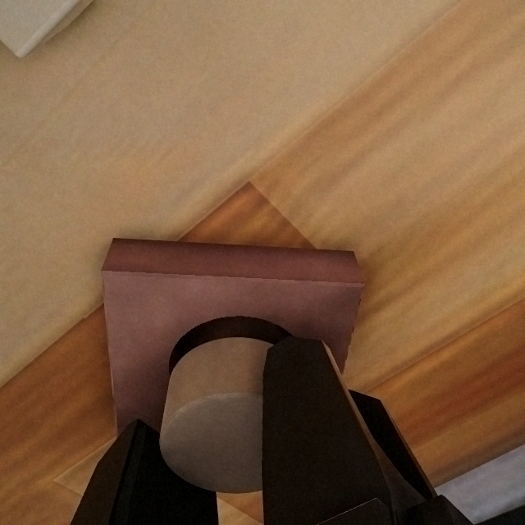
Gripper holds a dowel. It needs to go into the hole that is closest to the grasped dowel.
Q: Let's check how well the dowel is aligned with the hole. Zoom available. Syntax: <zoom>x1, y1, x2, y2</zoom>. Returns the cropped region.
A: <zoom>100, 250, 350, 500</zoom>
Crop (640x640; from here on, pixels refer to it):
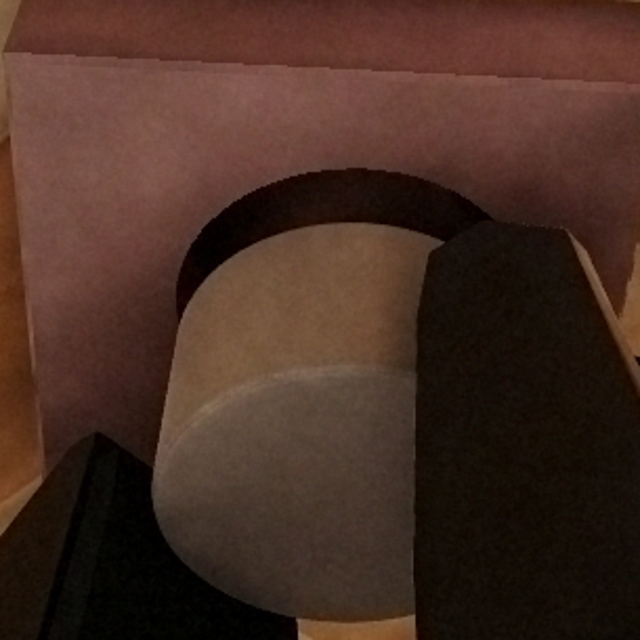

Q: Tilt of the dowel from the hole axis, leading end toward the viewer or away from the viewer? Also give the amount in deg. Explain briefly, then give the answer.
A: Leading end at x=352, y=351
10 mm back along its center line: x=350, y=455
If it were straight, that would be at x=353, y=456
The difference has a component of 1.1 px toward the viewer
At about 9.28 px/mm, that's 1.1 / 9.28 = 0.1 mm
Its rear end leans asin(0.1 / 10) = 1° that way, so its leading end points away from the viewer
Answer: 1 degree away

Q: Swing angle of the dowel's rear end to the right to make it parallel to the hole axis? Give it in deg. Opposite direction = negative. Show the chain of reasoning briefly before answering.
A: Leading end at x=352, y=351
10 mm back along its center line: x=350, y=455
If it were straight, that would be at x=353, y=456
The difference has a component of 3.0 px to the left
At about 14.04 px/mm, that's 3.0 / 14.04 = 0.2 mm
Its rear end leans asin(0.2 / 10) = 1° that way, so its leading end points to the right
Answer: 1

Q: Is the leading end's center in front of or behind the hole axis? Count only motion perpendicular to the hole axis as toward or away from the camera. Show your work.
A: Leading end at x=352, y=351, hole at x=352, y=304
Gap along the axis ≈ 3.4 mm
Pushed straight in, it lands at x=352, y=319
Its miss has a component of 14.5 px away from the viewer
Scale that way ≈ 9.08 px/mm
Offset = 14.5 / 9.08 = 1.6 mm
Answer: Behind

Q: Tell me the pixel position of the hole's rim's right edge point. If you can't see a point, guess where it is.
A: x=526, y=302

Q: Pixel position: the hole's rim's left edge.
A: x=176, y=306

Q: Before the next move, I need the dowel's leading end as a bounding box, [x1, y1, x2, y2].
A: [178, 218, 526, 467]

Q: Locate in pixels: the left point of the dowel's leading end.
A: x=177, y=351

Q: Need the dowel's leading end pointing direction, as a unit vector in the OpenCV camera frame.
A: [-0.02, -0.54, 0.84]

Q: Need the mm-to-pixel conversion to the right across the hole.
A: 12.7

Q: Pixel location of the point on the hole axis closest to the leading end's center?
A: x=352, y=336
